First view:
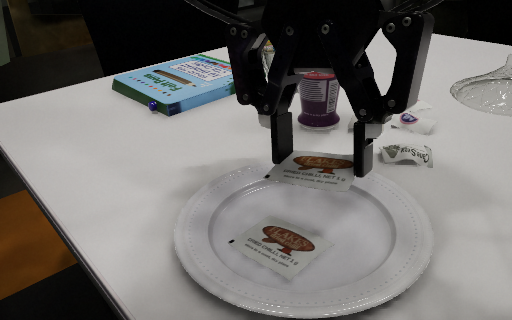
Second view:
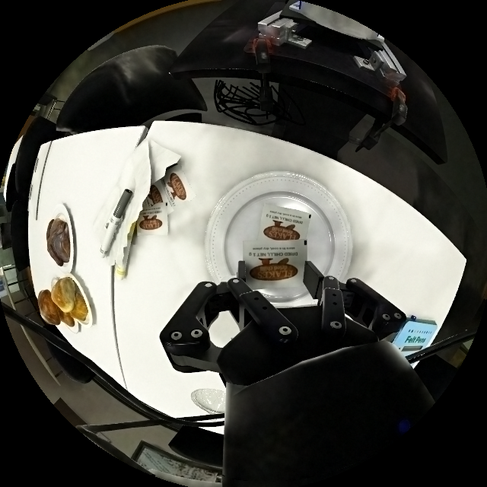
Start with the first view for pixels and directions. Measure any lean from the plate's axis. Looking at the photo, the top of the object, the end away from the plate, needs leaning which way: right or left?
right
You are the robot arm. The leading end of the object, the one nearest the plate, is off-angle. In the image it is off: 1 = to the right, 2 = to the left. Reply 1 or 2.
1
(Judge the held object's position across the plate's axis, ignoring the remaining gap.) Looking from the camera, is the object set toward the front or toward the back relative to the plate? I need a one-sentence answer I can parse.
It is set toward the back.
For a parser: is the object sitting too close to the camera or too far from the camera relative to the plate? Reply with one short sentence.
It is too far from the camera.
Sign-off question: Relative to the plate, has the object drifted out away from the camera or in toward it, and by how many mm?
Out away from the camera, 2.5 mm
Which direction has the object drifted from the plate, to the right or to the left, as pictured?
It has drifted to the right.
